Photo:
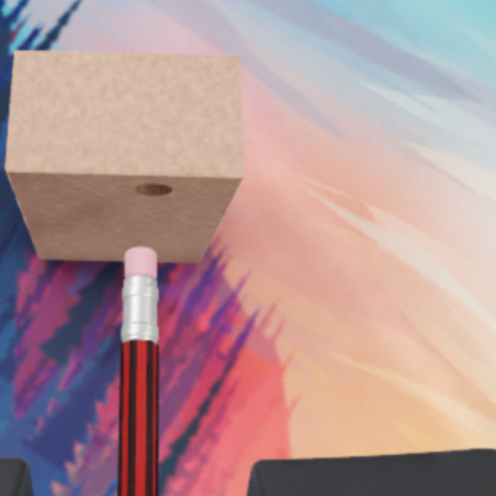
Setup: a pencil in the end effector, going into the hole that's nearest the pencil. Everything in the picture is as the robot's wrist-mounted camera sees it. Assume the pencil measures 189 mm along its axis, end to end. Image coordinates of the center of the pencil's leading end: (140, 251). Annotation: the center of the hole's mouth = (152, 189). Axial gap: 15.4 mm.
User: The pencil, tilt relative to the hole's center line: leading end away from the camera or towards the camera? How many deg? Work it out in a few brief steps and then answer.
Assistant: If it were straight, the pencil would be seen about 77° from end-on
It's seen about 67° from end-on
Its back end leans 77 - 67 = 10° towards the camera, so its leading end points away from the camera
Final answer: away, 10°

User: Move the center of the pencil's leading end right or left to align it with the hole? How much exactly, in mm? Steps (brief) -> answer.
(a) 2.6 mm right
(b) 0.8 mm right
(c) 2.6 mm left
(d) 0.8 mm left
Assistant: Leading end at (140, 251), hole at (152, 189)
Gap along the axis ≈ 15.4 mm
Pushed straight in, it lands at (141, 187)
Its miss has a component of 11.1 px left
Scale that way ≈ 4.26 px/mm
Offset = 11.1 / 4.26 = 2.6 mm
Final answer: a
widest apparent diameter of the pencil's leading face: 32 px
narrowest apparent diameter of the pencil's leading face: 12 px
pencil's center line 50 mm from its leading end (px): (138, 471)
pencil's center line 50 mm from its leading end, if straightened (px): (136, 473)
